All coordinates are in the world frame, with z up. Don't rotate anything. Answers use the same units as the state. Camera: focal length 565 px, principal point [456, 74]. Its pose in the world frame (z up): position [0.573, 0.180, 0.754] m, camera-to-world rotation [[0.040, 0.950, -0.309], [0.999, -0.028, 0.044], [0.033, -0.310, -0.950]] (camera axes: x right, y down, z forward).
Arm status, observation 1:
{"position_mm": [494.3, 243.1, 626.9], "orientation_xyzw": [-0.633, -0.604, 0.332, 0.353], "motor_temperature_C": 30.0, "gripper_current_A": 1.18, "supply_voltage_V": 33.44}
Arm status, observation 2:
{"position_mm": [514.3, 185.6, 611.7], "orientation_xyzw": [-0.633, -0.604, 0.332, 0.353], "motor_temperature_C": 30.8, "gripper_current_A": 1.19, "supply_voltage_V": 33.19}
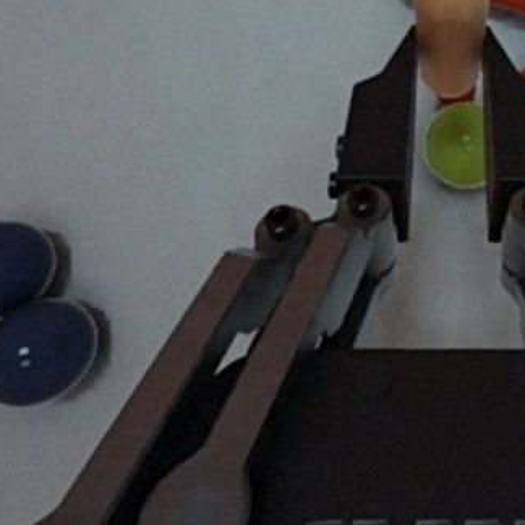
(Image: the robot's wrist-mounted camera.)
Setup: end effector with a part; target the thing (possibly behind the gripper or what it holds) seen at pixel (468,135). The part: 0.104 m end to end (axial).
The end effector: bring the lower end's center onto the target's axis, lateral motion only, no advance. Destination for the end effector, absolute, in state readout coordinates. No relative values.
[517.9, 193.2, 611.7]
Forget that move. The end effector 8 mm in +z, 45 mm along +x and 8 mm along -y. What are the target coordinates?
[559.3, 177.6, 619.7]
